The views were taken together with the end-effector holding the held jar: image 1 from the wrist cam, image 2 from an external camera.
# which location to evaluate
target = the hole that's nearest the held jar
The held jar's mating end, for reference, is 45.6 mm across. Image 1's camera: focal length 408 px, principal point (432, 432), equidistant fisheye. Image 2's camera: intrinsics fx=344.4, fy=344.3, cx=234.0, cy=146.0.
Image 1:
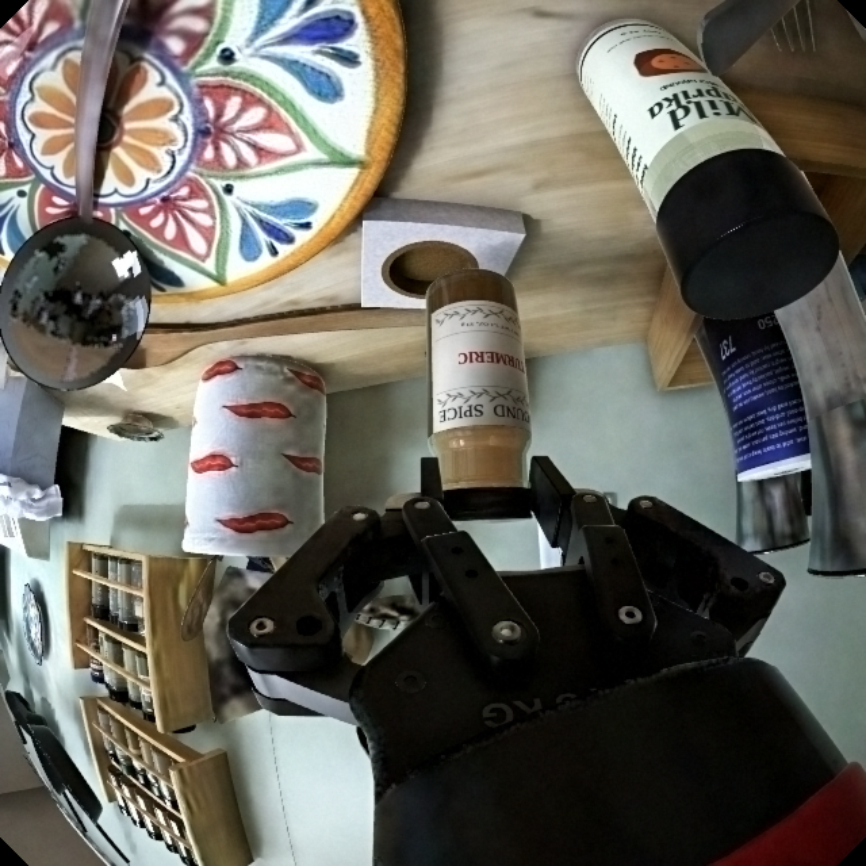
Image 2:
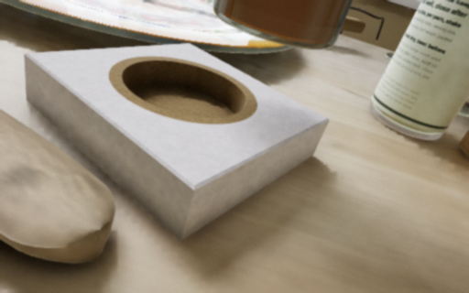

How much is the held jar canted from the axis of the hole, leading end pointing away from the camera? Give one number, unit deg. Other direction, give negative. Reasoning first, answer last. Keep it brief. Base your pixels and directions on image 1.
If it were straight, the held jar would be seen about 56° from end-on
It's seen about 56° from end-on
Its rear end leans 56 - 56 = 0°
Answer: 0
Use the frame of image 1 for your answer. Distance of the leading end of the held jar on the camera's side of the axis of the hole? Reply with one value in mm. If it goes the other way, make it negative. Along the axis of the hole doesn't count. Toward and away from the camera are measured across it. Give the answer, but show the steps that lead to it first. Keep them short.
Image 1: leading end at (470, 293), hole at (430, 272)
Image 2: leading end at (272, 29), hole at (186, 85)
Let g be the gap along the axis, d the offset away from image 1's camera, and s the offset to the right in image 1
s ≈ 20.9 mm
In image 1 it looks 11.2 mm out along the axis: 0.79 g + 0.61 d - 0.03 s = 11.2
In image 2 it looks 26.8 mm out along the axis: 0.92 g - 0.34 d - 0.18 s = 26.8
Solving: g = 27.3 mm, d = -16.0 mm
Answer: +16.0
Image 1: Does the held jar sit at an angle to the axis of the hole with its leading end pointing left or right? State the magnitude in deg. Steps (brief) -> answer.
Leading end at (470, 293)
50 mm back along its center line: (476, 383)
If it were straight, that would be at (479, 383)
The difference has a component of 2.4 px left
At about 2.18 px/mm, that's 2.4 / 2.18 = 1.1 mm
Its rear end leans asin(1.1 / 50) = 1° that way, so its leading end points right
Answer: Right, 1°
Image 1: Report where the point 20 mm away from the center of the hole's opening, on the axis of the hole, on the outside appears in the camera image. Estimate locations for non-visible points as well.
(431, 300)
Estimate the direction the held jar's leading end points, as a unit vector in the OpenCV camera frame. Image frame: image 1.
[-0.02, -0.97, 0.26]
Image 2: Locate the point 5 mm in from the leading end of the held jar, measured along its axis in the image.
(276, 15)
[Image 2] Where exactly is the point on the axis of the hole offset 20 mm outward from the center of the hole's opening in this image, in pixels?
(197, 33)
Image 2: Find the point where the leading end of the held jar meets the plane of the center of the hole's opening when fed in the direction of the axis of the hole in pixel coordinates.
(251, 96)
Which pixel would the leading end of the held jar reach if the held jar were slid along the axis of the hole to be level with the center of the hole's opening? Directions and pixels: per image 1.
(466, 252)
